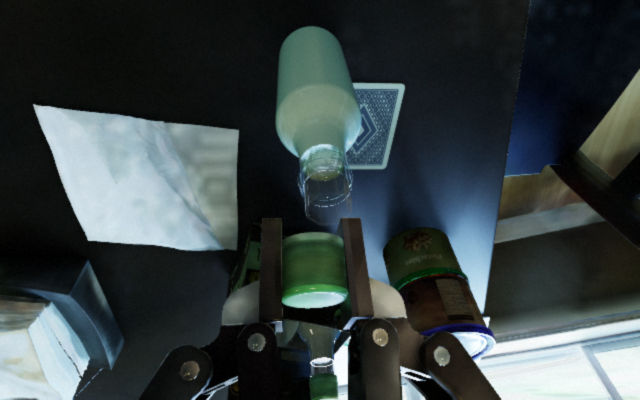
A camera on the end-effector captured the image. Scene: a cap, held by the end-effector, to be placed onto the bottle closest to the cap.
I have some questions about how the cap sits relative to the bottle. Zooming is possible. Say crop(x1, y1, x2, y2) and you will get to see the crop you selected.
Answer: crop(240, 170, 430, 360)
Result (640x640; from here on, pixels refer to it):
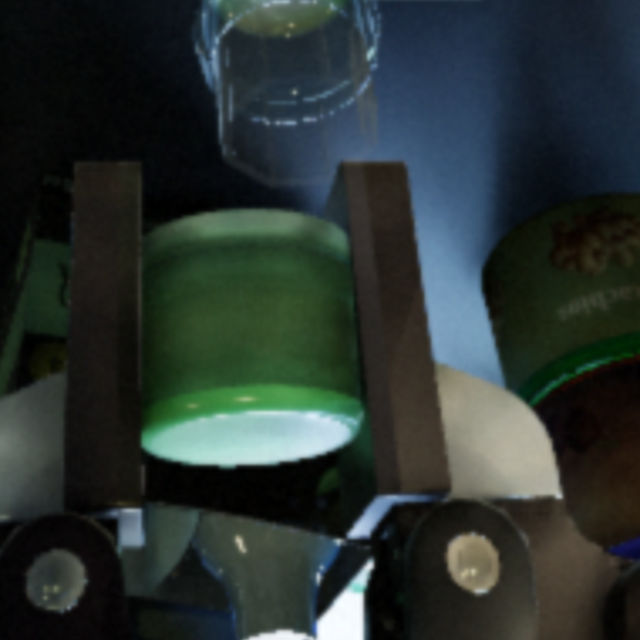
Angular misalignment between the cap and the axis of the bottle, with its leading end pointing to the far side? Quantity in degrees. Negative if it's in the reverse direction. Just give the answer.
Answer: -15.9
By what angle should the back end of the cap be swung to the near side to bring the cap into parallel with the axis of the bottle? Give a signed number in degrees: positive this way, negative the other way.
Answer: 15.9
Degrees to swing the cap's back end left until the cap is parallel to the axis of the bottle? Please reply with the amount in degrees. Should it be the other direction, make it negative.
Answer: -1.3
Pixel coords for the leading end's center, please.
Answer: (241, 255)
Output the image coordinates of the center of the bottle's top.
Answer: (299, 133)
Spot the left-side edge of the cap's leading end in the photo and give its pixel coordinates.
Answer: (127, 263)
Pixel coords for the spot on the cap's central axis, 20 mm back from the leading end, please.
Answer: (249, 434)
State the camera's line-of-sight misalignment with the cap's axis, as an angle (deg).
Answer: 67.2 degrees
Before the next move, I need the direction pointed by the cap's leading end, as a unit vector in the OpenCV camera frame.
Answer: [-0.06, -0.86, 0.50]
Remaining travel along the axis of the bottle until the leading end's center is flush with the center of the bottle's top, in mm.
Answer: 18.6 mm
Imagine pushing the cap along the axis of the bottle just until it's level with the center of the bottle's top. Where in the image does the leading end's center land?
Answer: (234, 138)
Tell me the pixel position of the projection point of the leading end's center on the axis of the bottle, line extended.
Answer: (312, 250)
